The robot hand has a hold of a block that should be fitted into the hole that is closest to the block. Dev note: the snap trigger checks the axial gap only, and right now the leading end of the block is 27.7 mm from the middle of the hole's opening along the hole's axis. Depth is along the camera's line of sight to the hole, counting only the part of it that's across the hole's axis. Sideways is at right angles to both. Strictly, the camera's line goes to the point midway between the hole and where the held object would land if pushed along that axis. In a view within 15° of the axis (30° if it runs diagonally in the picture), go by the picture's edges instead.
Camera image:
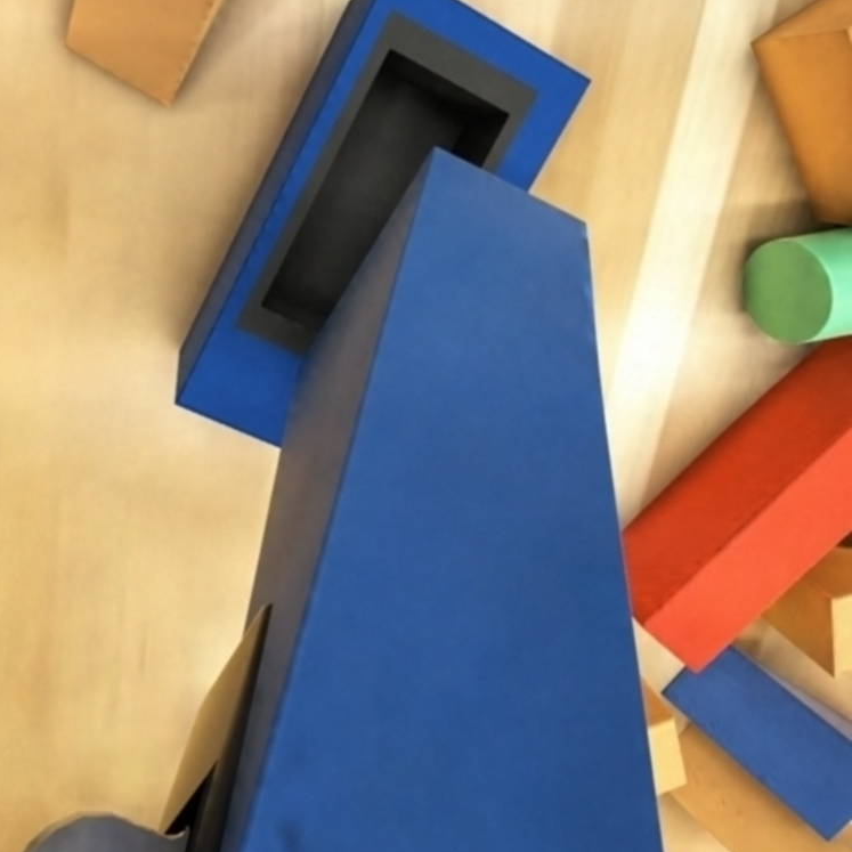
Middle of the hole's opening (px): [383, 212]
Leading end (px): [422, 303]
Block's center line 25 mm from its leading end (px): [408, 366]
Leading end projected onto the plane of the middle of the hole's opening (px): [391, 280]
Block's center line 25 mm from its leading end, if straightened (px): [459, 331]
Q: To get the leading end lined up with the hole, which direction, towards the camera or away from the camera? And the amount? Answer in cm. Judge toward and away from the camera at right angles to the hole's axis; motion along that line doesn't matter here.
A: 1.28 cm towards
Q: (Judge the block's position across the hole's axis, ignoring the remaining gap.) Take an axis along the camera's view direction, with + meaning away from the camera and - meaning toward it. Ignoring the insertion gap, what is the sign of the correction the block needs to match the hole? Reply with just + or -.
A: -
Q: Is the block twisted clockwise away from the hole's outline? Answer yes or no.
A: No
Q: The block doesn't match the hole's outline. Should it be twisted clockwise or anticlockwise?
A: clockwise
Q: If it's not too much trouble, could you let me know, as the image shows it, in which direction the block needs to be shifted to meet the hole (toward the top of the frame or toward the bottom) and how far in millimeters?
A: Toward the top of the frame, 15.3 mm
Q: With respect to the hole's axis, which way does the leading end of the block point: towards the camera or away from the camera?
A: Away
